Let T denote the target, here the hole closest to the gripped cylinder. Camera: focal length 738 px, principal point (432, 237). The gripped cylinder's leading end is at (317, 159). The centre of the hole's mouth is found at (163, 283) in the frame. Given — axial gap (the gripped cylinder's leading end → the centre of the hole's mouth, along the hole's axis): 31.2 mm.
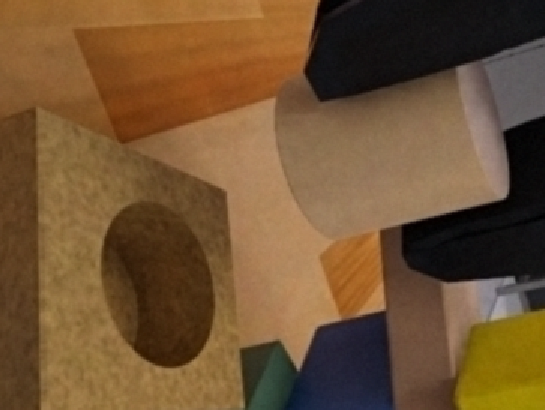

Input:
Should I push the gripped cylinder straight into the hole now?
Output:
Not yet. Shift the gripped cylinder 13.7 mm toward the bottom of the picture and 7.1 mm nearer to the camera. Then guide it straight in.
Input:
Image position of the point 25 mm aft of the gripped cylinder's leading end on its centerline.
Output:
(456, 119)
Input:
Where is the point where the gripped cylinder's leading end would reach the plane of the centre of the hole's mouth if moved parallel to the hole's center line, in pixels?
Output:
(165, 202)
